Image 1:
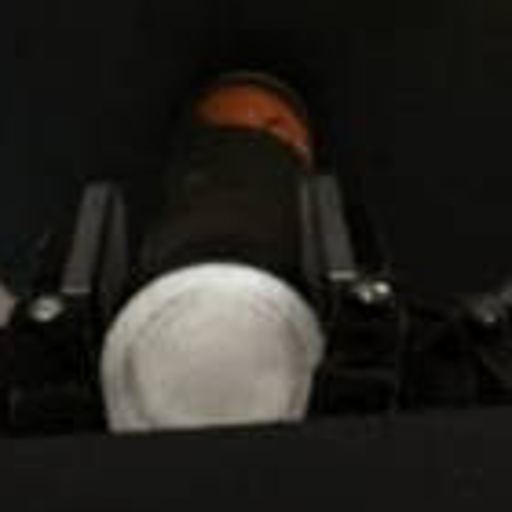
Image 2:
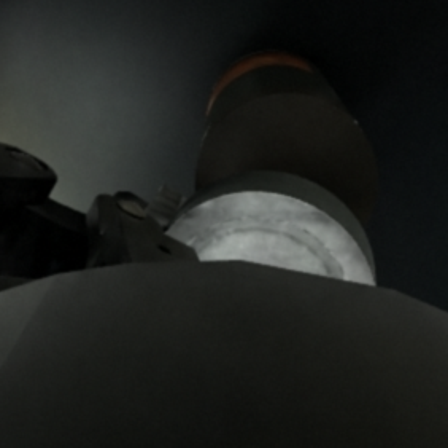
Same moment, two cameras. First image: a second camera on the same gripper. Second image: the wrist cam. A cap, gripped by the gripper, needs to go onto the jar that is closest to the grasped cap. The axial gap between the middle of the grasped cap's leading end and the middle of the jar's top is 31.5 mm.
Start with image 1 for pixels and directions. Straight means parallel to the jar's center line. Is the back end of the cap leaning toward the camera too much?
Yes

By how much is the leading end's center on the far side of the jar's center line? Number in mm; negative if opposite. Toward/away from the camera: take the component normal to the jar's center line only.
-10.3

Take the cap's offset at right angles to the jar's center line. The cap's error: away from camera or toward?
Toward the camera.
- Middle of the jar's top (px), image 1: (226, 289)
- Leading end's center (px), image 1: (215, 333)
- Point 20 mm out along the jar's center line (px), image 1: (219, 343)
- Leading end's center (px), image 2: (264, 275)
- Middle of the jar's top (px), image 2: (286, 184)
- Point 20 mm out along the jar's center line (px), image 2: (290, 211)
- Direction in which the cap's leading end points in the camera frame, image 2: [0.15, -0.28, 0.95]
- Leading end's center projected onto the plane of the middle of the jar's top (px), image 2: (261, 222)
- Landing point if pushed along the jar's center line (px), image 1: (226, 248)
